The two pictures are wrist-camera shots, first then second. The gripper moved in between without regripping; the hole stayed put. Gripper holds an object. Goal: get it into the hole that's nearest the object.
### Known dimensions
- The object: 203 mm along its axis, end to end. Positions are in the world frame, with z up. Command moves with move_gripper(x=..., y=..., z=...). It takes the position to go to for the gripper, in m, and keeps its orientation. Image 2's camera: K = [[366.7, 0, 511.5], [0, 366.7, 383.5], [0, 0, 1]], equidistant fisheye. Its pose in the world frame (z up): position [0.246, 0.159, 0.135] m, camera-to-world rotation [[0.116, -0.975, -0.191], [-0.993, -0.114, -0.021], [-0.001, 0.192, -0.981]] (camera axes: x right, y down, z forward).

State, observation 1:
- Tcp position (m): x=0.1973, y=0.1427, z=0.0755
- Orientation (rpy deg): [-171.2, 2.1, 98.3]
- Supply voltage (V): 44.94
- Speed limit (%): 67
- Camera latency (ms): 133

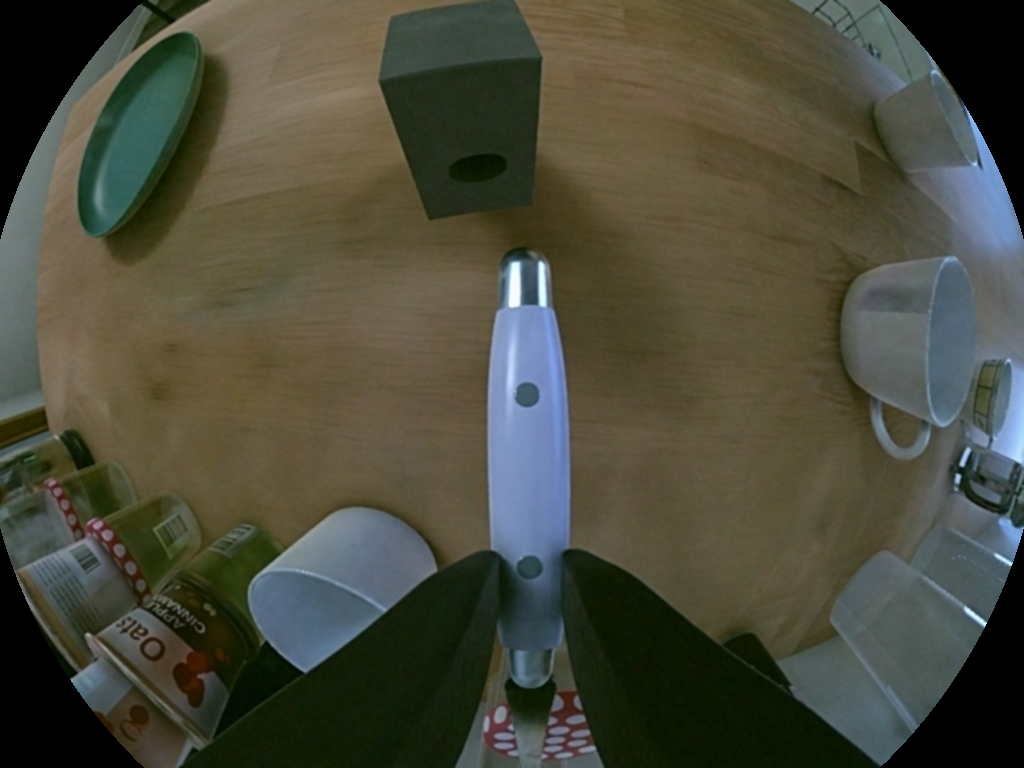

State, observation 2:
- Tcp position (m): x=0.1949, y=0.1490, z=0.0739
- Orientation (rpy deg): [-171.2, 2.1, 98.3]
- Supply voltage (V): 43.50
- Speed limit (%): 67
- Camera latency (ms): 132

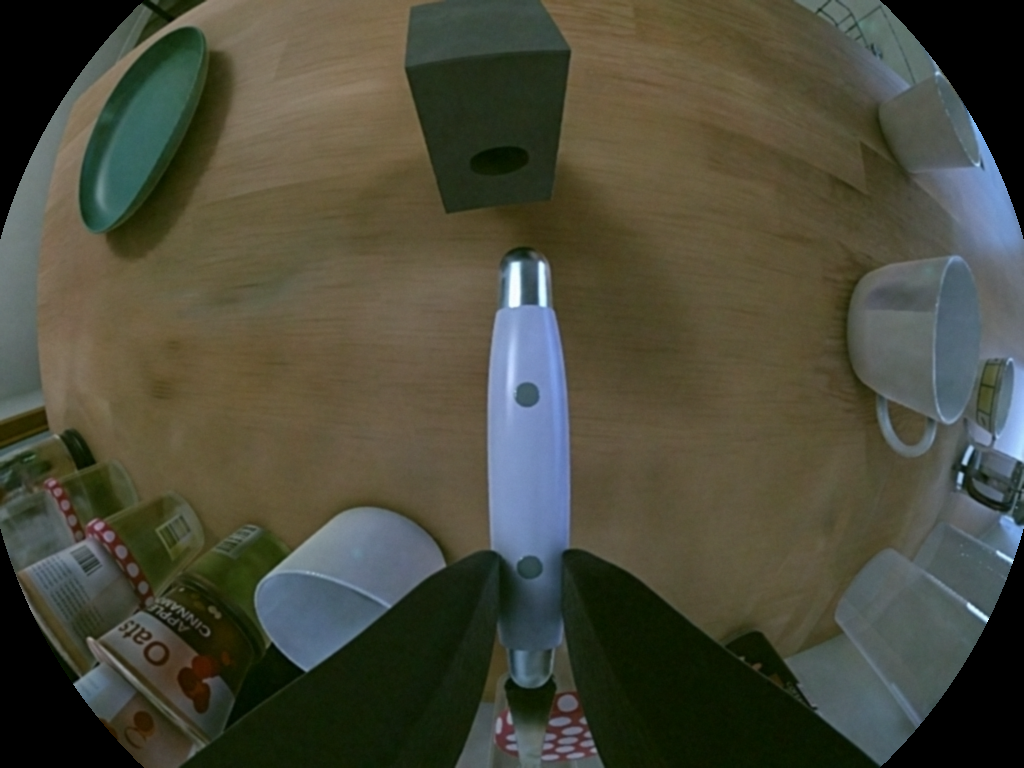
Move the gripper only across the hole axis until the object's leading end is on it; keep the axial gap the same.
move_gripper(x=0.1935, y=0.1504, z=0.0713)
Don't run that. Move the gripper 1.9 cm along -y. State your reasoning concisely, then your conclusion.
Now at x=0.1949, y=0.1490, z=0.0739
Move by x=0.0000, y=-0.0190, z=0.0000
x: 0.1949 + 0.0000 = 0.1949
y: 0.1490 - 0.0190 = 0.1300
z: 0.0739 + 0.0000 = 0.0739
Answer: move_gripper(x=0.1949, y=0.1300, z=0.0739)
